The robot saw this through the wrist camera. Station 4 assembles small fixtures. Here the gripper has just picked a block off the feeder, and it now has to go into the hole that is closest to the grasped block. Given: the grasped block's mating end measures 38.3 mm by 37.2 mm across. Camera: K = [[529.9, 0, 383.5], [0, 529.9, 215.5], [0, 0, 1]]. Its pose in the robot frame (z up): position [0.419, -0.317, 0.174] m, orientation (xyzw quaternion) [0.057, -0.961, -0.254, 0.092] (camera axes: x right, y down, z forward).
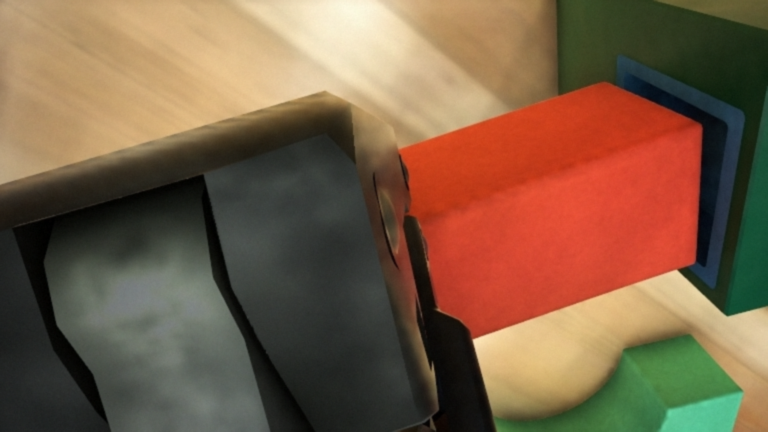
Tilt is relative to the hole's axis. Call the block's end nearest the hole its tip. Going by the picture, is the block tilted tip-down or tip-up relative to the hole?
tip-up
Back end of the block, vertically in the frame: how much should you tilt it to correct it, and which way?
4.0°, up
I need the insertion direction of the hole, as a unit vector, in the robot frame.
[-0.94, -0.35, 0.00]
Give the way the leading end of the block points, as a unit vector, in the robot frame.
[-0.92, -0.40, -0.04]
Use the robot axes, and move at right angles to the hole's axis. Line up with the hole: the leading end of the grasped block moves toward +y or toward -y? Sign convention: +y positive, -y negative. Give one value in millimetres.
0.3
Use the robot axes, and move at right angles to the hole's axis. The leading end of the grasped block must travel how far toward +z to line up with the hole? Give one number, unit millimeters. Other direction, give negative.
0.4
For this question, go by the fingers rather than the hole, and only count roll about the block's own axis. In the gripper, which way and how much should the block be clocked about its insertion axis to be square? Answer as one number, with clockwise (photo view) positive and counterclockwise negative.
1.9°
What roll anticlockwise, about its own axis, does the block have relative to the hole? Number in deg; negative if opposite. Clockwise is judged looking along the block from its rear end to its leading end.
2.3
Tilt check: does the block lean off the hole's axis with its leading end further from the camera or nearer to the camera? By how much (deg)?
further, 0.1°
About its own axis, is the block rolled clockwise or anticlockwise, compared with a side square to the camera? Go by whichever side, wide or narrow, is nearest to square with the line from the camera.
clockwise
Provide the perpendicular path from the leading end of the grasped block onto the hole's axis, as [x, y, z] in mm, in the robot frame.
[-0.1, 0.3, 0.4]
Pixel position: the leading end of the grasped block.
(650, 166)
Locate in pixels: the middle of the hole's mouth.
(663, 165)
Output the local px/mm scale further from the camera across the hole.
2.2
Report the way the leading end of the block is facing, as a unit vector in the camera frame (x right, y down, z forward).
[0.95, -0.31, 0.03]
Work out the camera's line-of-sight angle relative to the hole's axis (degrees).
60.3°
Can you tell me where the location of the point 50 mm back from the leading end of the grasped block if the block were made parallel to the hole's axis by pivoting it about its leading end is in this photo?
(459, 214)
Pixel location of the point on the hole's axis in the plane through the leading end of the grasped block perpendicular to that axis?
(650, 168)
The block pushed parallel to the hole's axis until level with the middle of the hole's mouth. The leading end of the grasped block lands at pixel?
(662, 163)
